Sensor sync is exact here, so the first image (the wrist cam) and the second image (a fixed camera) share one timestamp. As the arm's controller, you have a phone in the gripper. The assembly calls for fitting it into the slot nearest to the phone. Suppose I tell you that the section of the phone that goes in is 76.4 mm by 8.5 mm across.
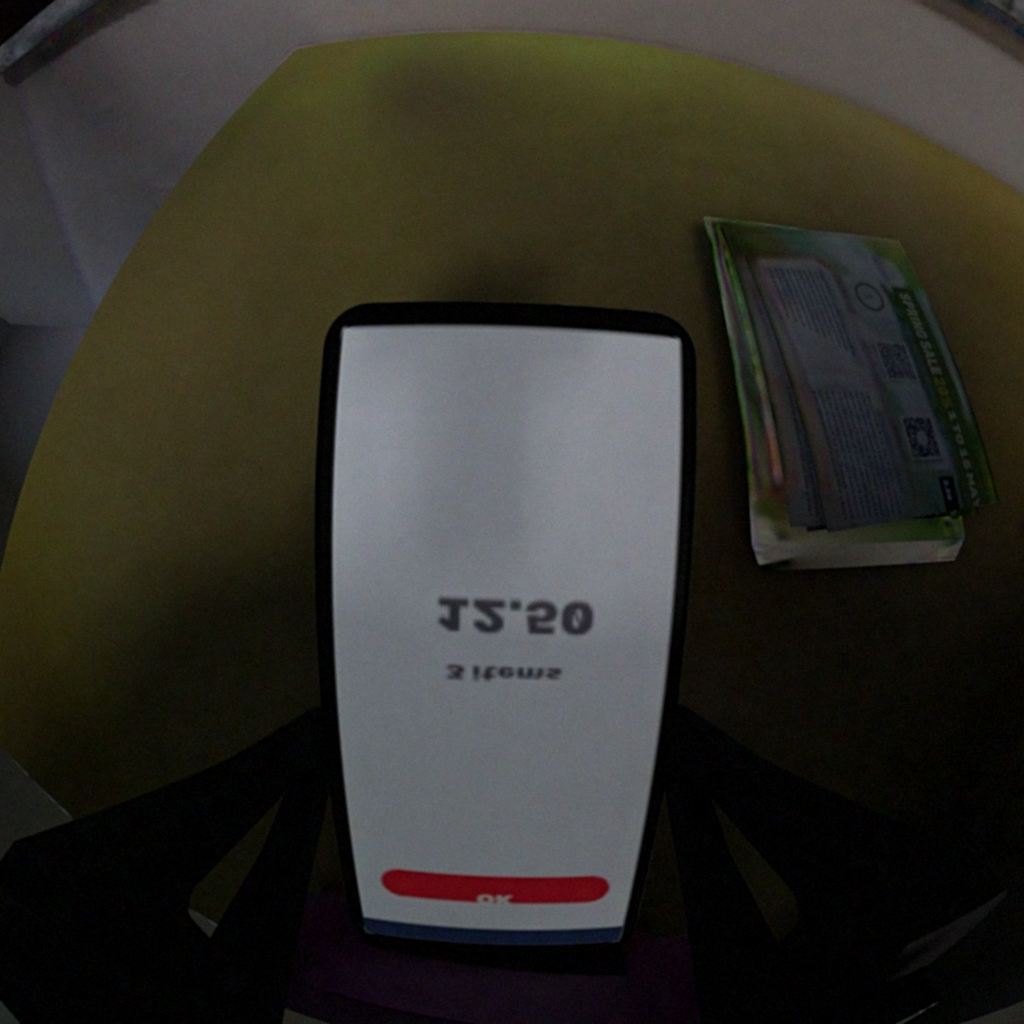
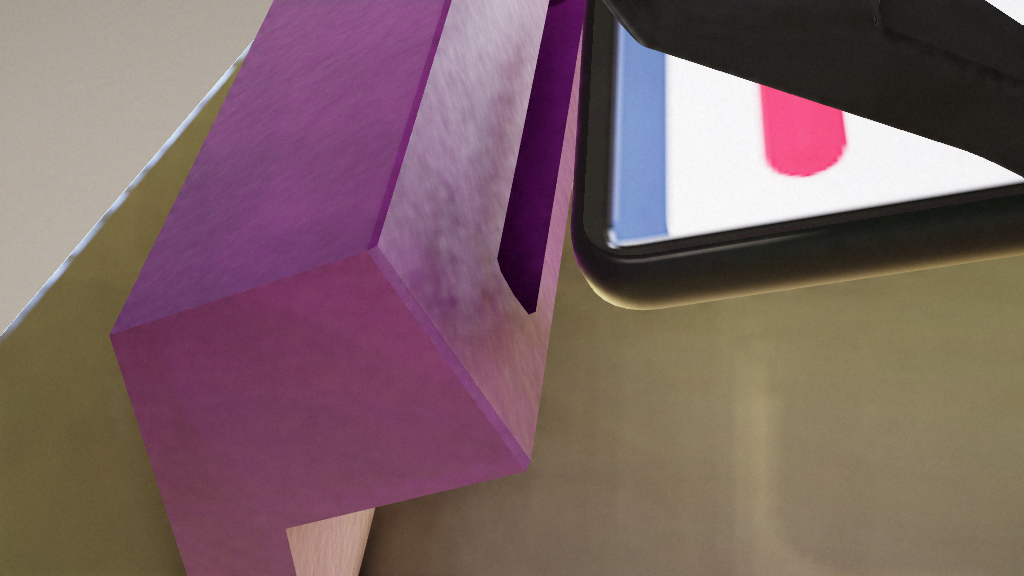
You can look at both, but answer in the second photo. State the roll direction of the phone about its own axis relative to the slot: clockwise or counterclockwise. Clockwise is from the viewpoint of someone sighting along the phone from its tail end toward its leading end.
counterclockwise
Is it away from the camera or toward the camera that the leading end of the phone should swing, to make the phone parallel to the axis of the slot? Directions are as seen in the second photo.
away
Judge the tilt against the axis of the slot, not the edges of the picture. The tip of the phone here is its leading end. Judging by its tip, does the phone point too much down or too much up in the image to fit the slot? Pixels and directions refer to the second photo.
up
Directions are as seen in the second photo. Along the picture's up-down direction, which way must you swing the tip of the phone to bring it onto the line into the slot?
Downward
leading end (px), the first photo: (491, 946)
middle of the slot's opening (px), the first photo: (492, 954)
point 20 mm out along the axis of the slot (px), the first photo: (493, 920)
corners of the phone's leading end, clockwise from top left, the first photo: (374, 925), (610, 933), (615, 953), (368, 944)
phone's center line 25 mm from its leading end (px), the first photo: (493, 887)
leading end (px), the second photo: (582, 90)
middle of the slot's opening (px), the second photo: (550, 101)
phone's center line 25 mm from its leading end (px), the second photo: (772, 53)
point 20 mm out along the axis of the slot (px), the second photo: (689, 52)
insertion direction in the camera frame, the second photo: [-0.88, 0.26, 0.39]
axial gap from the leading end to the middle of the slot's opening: 4.8 mm
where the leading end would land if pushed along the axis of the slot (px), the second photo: (550, 101)
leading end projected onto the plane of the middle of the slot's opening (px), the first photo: (491, 953)
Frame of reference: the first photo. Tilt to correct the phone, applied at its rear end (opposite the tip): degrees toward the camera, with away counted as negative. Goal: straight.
10.3°
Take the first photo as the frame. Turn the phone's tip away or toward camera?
away
